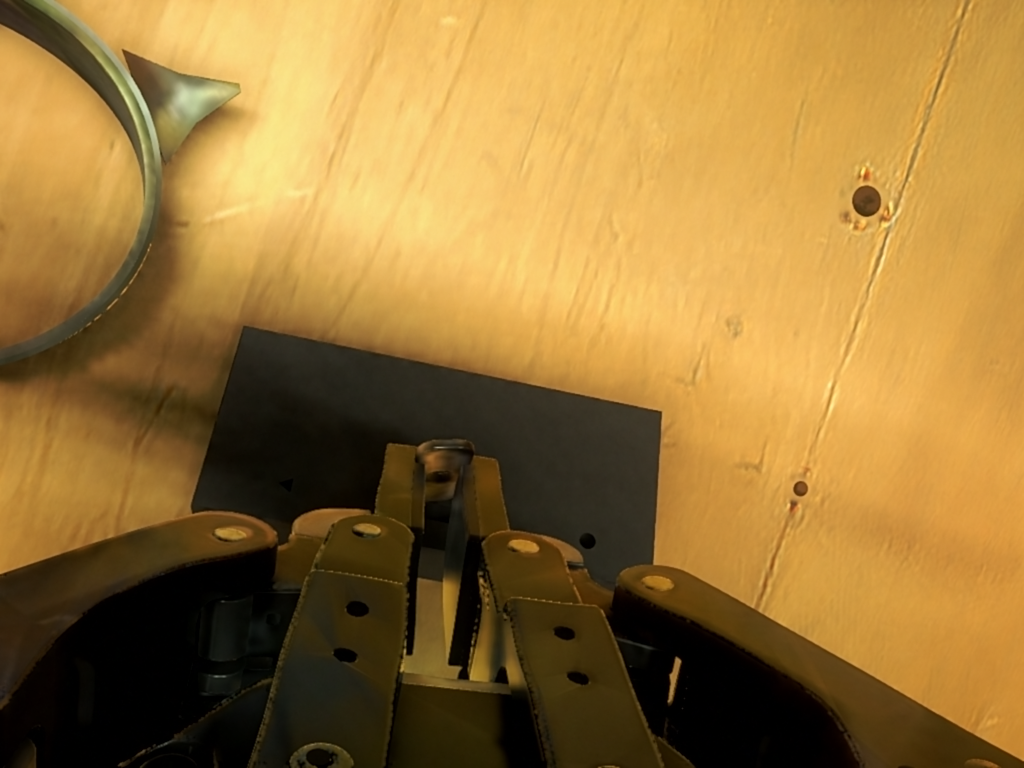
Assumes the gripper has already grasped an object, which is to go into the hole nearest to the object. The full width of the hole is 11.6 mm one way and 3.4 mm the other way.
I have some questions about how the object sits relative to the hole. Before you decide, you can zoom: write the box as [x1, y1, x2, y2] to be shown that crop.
[360, 420, 500, 560]
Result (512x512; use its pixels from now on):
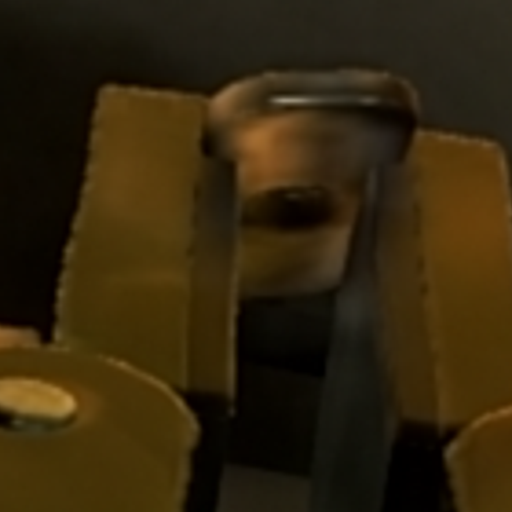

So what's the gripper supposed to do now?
Twist the object 13° clockwise, as seen from its tail end. Shift the object 2.7 mm right. Then slide it straight in.

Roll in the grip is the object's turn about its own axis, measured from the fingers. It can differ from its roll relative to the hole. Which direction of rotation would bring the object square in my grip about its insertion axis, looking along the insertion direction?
Clockwise

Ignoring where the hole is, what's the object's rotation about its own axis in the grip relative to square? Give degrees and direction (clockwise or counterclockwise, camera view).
10° counterclockwise
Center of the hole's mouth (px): (293, 340)
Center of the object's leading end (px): (259, 282)
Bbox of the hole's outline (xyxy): [181, 291, 402, 390]
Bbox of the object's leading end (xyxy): [177, 262, 341, 302]
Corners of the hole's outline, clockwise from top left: (192, 291), (402, 331), (393, 390), (181, 350)
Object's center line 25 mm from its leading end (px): (322, 93)
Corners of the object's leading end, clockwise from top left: (177, 268), (338, 262), (341, 296), (180, 302)
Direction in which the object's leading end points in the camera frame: [-0.19, 0.45, 0.87]
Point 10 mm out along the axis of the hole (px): (318, 275)
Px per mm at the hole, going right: 18.5
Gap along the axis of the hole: 6.7 mm
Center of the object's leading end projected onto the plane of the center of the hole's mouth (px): (244, 325)
